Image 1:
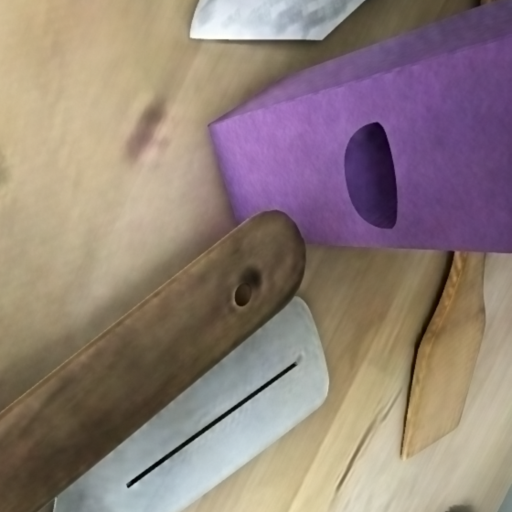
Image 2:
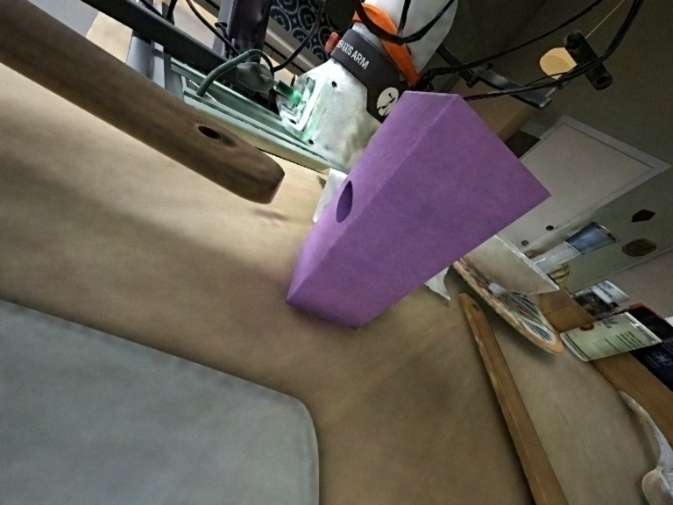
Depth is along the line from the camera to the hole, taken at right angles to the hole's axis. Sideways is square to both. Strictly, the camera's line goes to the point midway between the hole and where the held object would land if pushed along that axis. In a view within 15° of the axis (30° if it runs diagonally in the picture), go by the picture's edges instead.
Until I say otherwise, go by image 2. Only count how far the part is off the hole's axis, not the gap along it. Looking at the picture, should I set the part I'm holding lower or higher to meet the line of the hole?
higher
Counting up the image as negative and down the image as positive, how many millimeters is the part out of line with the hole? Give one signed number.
+9.1 mm
